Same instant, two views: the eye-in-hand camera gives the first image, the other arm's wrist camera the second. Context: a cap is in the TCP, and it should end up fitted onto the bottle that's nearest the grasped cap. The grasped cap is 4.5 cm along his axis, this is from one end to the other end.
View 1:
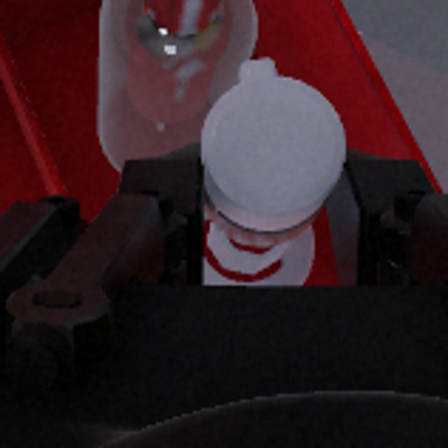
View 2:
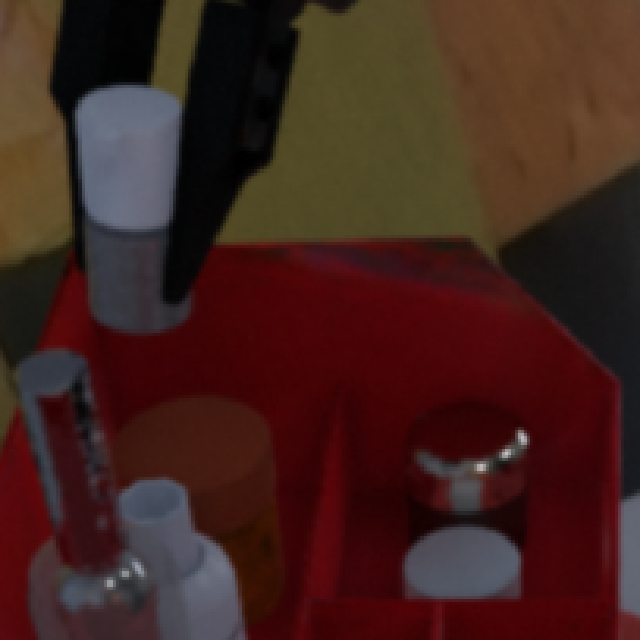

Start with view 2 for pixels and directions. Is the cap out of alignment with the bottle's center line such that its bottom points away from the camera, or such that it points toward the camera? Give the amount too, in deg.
1° toward
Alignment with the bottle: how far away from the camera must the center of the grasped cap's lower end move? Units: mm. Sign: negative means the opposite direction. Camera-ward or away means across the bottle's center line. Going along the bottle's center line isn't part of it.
-0.3
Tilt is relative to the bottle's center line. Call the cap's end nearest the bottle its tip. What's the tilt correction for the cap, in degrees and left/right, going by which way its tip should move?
8° right
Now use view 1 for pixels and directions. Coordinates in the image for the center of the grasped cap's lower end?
[261, 185]
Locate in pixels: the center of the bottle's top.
[254, 220]
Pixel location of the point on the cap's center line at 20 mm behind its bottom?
[266, 169]
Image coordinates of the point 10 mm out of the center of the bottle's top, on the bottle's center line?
[260, 210]
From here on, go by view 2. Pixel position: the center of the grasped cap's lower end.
[141, 309]
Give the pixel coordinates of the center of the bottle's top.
[151, 501]
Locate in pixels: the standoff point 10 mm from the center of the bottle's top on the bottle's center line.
[144, 468]
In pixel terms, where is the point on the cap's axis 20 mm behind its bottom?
[136, 223]
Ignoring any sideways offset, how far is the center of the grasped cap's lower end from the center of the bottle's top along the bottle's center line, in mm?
51.5 mm
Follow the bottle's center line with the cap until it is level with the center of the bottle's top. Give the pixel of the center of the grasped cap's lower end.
[176, 495]
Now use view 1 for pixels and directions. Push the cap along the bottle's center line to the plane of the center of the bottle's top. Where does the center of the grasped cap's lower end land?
[233, 239]
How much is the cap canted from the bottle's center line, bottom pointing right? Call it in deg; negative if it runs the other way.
5
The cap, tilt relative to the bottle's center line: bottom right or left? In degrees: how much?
5° right
